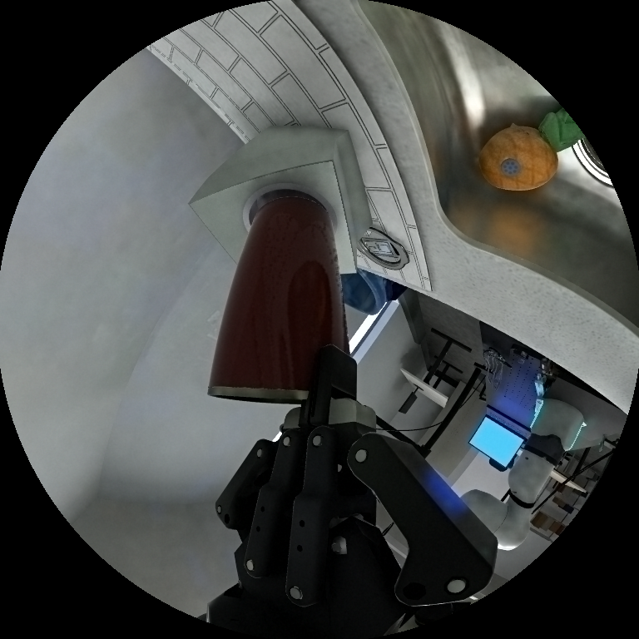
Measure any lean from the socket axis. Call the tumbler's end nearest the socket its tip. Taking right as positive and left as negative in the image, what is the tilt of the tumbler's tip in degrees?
-5°

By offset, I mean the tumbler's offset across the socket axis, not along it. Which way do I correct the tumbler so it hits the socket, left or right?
left

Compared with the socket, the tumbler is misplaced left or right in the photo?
Right

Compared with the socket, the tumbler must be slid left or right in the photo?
Left
